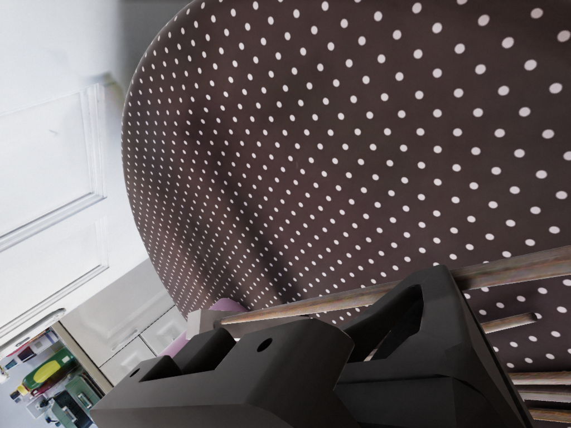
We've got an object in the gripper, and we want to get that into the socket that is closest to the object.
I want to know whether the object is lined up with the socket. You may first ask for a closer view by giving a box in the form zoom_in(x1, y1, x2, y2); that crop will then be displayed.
zoom_in(170, 280, 270, 380)
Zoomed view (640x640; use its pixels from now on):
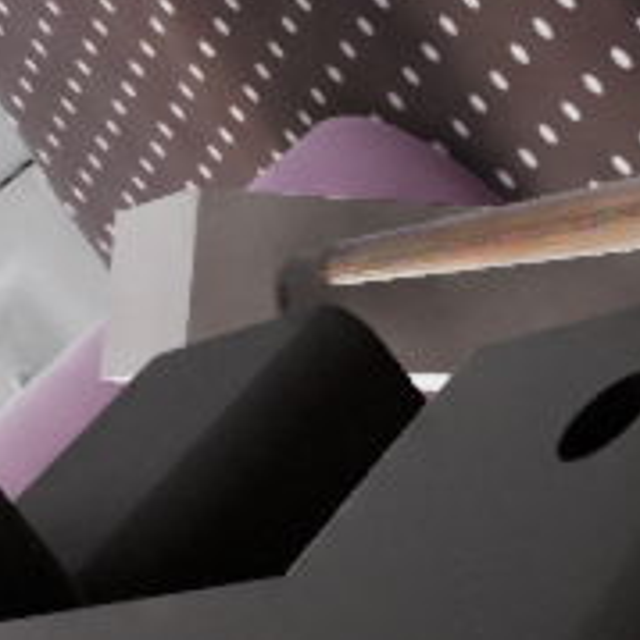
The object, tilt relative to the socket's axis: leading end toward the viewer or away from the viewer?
Toward
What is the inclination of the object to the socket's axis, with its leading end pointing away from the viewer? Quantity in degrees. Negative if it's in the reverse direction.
-3.0
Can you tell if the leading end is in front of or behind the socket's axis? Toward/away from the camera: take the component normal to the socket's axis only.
Behind
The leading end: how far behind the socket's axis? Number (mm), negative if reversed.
2
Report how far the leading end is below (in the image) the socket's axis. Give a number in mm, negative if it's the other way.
-2
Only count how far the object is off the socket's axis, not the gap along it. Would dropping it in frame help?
Yes
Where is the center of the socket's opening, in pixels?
(311, 290)
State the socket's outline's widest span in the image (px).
81 px
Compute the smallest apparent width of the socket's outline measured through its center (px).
73 px
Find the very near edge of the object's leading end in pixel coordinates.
(317, 267)
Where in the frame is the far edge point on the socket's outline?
(347, 282)
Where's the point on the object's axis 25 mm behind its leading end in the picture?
(435, 246)
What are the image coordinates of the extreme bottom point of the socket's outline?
(317, 330)
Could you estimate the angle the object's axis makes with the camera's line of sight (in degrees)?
26.0°
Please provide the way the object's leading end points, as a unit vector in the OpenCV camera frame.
[-0.58, 0.31, 0.76]
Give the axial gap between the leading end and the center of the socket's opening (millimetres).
4 mm
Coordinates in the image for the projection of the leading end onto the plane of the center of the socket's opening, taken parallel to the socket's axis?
(323, 266)
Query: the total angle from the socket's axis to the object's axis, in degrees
3.2°
